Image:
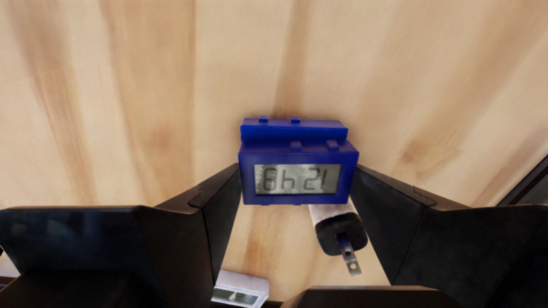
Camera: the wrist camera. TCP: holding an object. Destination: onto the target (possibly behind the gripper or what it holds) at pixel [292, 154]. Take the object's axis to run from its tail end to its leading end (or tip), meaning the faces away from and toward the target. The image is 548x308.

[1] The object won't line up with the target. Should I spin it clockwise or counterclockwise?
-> Spin it 2° clockwise.

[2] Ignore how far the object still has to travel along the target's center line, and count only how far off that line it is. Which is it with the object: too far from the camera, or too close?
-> Too far from the camera, 6.7 mm.

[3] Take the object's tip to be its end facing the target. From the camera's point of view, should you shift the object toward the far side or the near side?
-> The near side
